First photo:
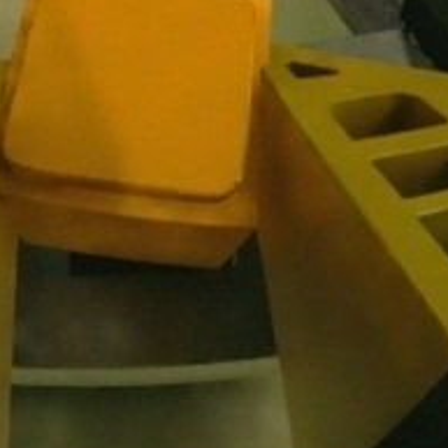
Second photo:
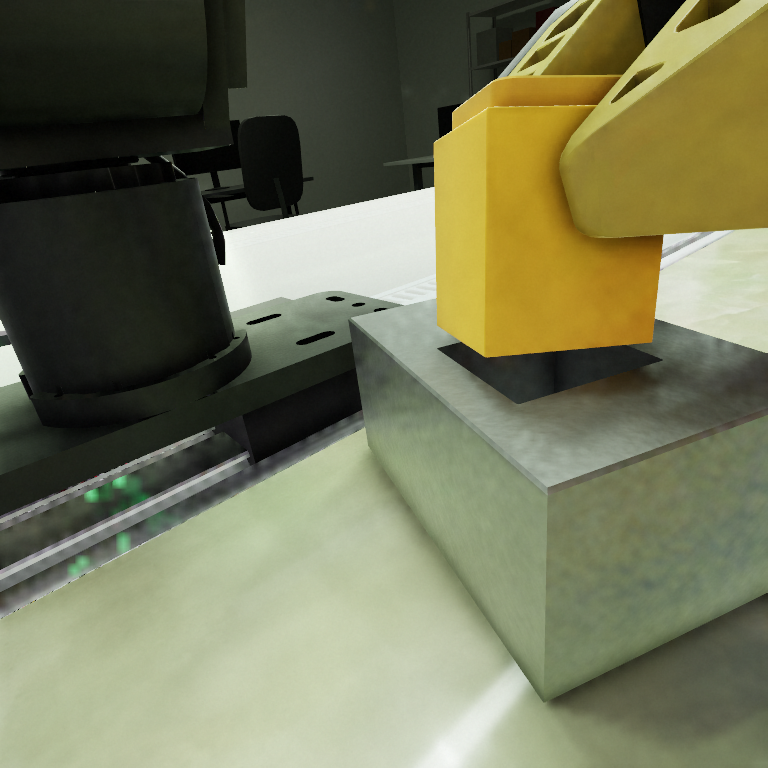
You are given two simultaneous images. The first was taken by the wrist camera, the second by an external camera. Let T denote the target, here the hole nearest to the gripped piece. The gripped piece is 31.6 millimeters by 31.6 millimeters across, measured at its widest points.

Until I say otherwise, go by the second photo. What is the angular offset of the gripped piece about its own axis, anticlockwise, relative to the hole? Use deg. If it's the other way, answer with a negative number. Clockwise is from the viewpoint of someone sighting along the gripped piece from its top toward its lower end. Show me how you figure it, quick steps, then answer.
Across its lower end, its midline runs from (457,339) to (603,327)
Matched to the hole, that would run from (462,342) to (594,324)
So it's rolled about 10° clockwise
Final answer: -10

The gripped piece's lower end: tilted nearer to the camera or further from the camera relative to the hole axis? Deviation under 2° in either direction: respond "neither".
Nearer

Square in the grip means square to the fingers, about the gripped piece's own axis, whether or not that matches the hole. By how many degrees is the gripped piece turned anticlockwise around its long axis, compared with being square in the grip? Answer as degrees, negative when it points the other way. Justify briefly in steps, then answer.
Across its lower end, its midline runs from (457,339) to (603,327)
Square in the fingers, that would run from (463,342) to (593,324)
So it's rolled about 11° clockwise
Final answer: -11

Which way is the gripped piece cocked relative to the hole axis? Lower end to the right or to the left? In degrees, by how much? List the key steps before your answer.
Lower end at (531,333)
30 mm back along its center line: (537,175)
If it were straight, that would be at (532,175)
The difference has a component of 5.5 px to the right
At about 5.73 px/mm, that's 5.5 / 5.73 = 1.0 mm
Its top leans asin(1.0 / 30) = 2° that way, so its lower end points to the left
Final answer: 2° left
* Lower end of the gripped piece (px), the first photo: (135,169)
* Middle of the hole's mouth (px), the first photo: (134,187)
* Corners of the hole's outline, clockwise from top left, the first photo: (46,113), (219,99), (237,265), (39,276)
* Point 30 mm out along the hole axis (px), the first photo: (109,115)
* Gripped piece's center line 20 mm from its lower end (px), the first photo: (135,135)
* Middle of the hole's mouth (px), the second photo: (539,353)
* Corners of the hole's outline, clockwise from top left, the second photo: (436,348), (555,317), (664,360), (517,404)
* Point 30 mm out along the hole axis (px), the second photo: (541,202)
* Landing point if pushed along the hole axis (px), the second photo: (531,354)
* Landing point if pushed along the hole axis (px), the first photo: (138,179)
